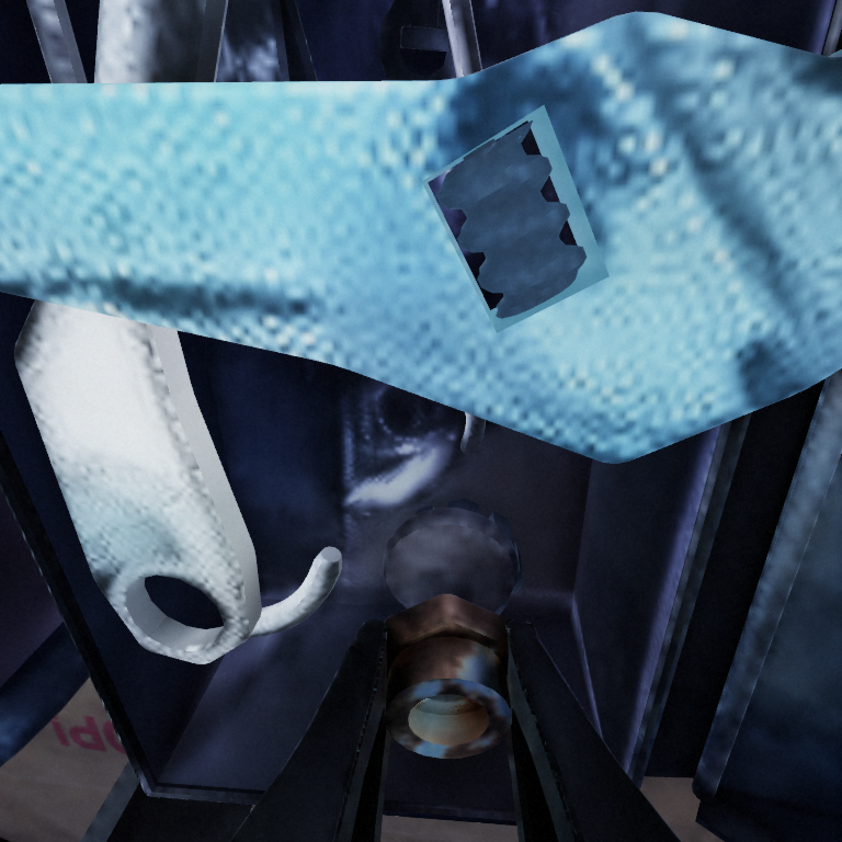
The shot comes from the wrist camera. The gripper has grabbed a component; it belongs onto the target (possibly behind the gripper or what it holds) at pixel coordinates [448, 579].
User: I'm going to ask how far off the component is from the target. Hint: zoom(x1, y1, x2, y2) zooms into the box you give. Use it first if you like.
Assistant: zoom(250, 450, 530, 730)
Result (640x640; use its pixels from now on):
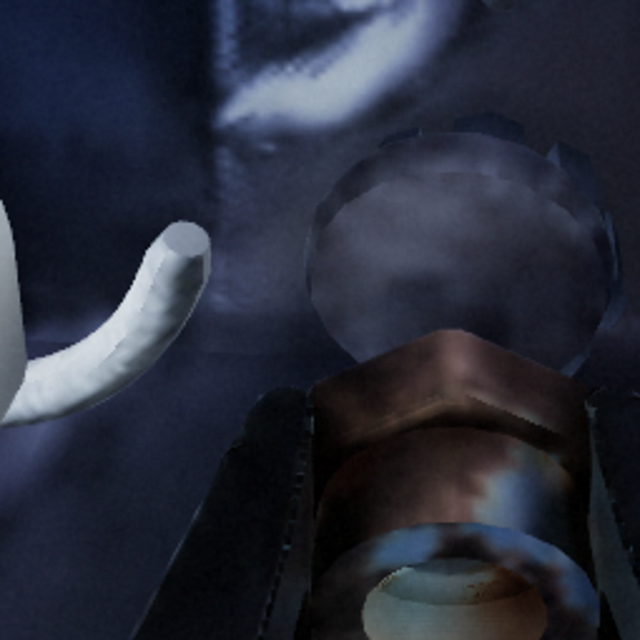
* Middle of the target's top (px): [455, 296]
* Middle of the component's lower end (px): [448, 438]
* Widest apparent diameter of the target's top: 298 px
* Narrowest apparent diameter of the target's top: 223 px
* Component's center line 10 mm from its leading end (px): [451, 544]
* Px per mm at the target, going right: 10.0
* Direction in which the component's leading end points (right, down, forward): [0.02, -0.43, 0.90]
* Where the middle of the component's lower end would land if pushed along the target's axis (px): [456, 311]
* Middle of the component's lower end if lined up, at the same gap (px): [447, 422]
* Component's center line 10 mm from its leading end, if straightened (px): [442, 544]
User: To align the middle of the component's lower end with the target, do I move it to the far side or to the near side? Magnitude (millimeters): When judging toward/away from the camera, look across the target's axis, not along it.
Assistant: 2.0 mm to the near side
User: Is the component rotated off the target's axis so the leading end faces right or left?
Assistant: Left
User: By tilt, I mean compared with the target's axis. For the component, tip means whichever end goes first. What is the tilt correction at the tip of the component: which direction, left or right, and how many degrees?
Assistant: Right, 4°
